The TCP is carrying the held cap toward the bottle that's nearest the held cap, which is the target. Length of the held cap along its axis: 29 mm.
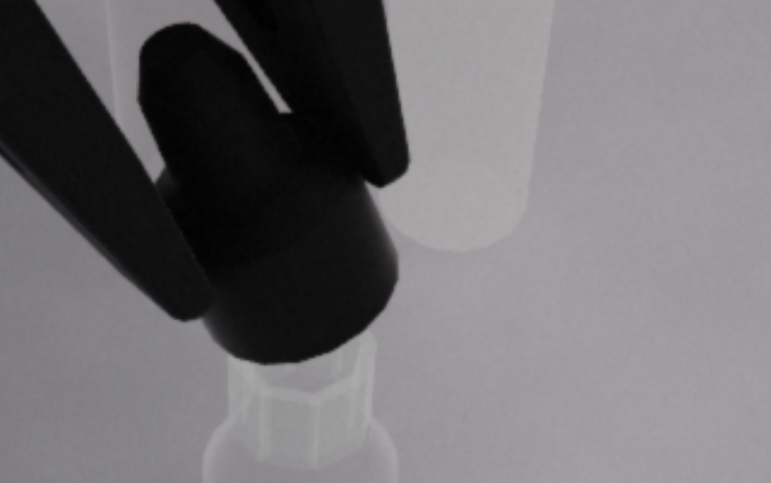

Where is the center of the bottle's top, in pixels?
(303, 347)

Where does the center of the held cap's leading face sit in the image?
(302, 287)

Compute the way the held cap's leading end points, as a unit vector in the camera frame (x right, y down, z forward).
[0.15, 0.62, 0.77]

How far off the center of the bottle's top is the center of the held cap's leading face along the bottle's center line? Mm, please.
11.4 mm

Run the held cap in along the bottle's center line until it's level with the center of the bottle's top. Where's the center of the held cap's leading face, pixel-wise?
(301, 366)

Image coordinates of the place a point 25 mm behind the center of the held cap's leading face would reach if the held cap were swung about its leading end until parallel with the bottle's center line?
(303, 82)

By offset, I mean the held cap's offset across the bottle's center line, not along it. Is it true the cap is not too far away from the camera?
Yes

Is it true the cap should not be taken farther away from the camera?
No

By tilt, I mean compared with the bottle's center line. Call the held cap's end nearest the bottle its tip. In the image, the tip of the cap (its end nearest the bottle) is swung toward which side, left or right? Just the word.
right

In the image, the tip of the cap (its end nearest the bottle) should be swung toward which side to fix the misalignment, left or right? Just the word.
left
